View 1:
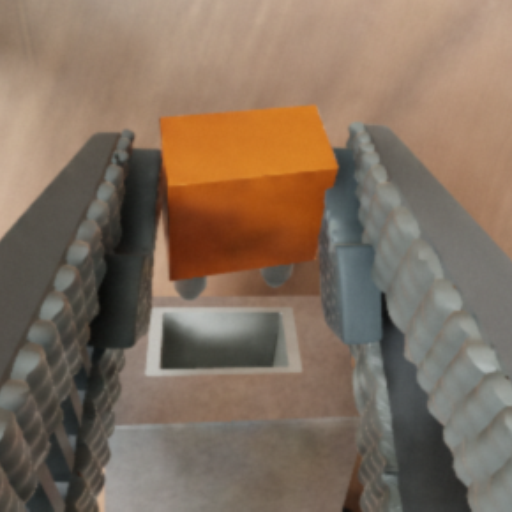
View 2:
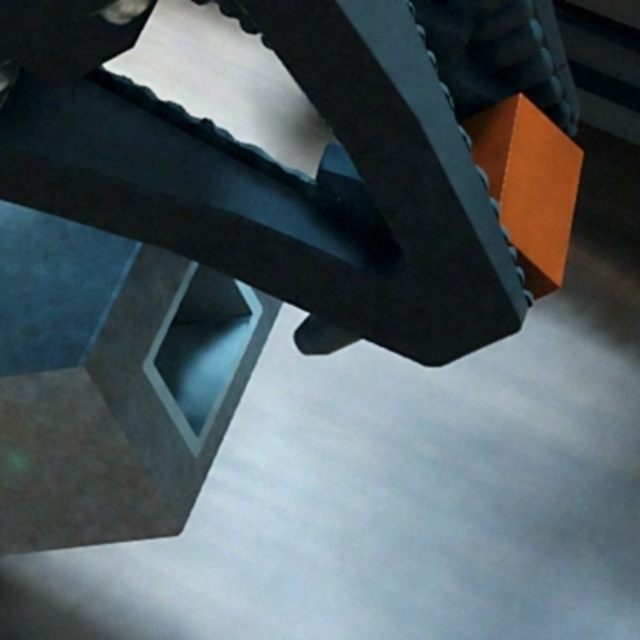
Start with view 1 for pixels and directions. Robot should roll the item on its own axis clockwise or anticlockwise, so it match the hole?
clockwise
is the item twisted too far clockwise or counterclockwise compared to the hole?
counterclockwise
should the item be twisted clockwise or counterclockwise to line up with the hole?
clockwise
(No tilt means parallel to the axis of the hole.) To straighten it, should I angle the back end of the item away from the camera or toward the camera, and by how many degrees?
Away from the camera, 15.9 degrees
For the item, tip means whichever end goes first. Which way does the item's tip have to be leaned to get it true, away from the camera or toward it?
Toward
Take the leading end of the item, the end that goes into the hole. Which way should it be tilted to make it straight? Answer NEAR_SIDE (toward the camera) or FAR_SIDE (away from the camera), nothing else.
NEAR_SIDE
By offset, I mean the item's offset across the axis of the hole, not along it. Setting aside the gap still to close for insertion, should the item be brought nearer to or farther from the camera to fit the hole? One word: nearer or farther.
farther
